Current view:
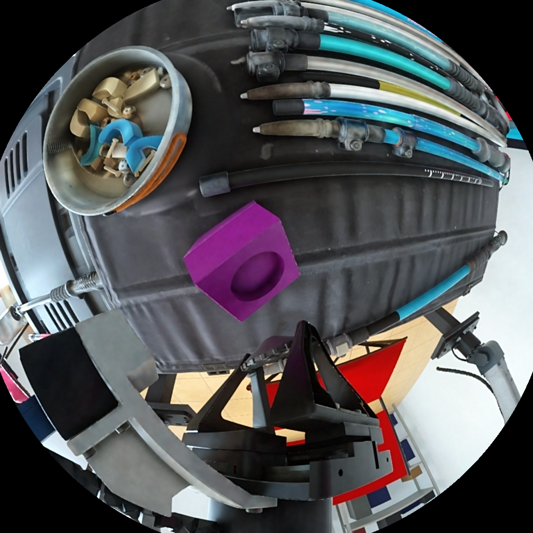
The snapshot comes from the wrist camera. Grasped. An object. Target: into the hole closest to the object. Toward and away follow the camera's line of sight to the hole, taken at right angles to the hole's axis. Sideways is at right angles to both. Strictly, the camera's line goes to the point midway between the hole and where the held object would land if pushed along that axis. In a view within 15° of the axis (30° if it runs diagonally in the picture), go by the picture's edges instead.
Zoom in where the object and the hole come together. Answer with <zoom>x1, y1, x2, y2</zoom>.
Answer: <zoom>170, 170, 350, 350</zoom>
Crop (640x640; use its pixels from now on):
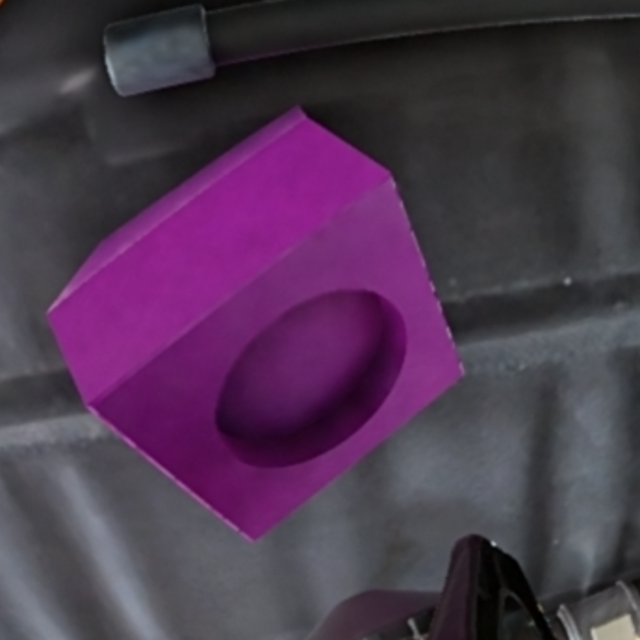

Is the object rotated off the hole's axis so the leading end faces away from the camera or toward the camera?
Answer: toward

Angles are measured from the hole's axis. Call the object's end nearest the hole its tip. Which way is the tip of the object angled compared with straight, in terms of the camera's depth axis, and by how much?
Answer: Toward the camera, 10°

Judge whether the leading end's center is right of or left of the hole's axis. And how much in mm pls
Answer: 20.3 mm left

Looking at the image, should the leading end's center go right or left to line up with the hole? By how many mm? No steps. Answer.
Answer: 20.3 mm right

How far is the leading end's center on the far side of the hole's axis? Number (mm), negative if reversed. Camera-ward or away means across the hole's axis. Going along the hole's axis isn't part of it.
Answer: +24.7

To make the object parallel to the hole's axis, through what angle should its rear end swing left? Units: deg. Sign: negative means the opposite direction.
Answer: -13

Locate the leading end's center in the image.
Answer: (355, 600)

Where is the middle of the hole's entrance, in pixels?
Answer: (317, 385)

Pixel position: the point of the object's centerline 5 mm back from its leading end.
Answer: (365, 622)

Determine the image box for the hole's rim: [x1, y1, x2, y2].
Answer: [215, 288, 406, 468]

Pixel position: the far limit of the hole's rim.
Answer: (349, 437)

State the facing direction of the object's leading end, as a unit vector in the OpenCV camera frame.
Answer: [-0.39, -0.77, 0.51]

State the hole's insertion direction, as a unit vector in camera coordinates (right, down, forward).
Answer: [-0.53, -0.56, 0.64]

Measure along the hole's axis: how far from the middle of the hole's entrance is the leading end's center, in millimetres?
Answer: 30.5 mm

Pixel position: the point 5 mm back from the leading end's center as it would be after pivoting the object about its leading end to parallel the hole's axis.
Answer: (369, 618)

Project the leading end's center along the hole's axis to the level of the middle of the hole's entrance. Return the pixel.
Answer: (281, 498)
